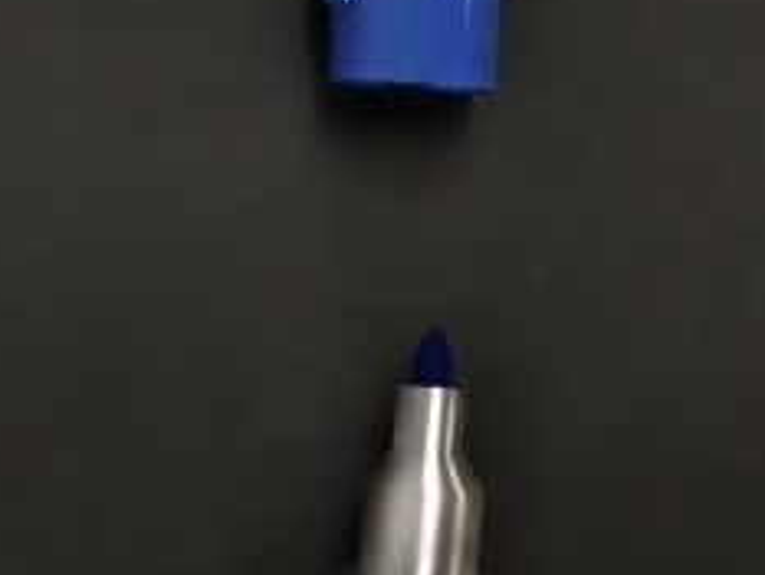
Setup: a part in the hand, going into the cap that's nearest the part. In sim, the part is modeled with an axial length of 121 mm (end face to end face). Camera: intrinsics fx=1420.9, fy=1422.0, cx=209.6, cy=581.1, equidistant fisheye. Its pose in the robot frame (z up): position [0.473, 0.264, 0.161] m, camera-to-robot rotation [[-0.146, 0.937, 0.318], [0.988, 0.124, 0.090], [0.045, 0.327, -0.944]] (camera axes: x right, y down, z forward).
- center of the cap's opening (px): (411, 87)
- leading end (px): (435, 327)
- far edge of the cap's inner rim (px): (411, 89)
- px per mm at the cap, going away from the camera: 0.3
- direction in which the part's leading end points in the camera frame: [0.05, -0.97, -0.23]
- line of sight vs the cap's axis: 89°
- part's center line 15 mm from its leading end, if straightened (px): (425, 462)

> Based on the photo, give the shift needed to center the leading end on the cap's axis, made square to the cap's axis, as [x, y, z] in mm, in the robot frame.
[0.4, -3.8, -2.4]

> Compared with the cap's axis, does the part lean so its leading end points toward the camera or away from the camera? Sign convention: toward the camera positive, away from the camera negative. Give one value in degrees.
-6

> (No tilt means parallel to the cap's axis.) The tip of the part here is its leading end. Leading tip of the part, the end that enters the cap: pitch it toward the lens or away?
Toward the lens

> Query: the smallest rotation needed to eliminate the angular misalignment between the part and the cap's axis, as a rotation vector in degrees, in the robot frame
[-1, 6, 1]

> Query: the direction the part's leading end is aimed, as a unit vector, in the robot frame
[-0.99, -0.09, -0.10]
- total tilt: 6°
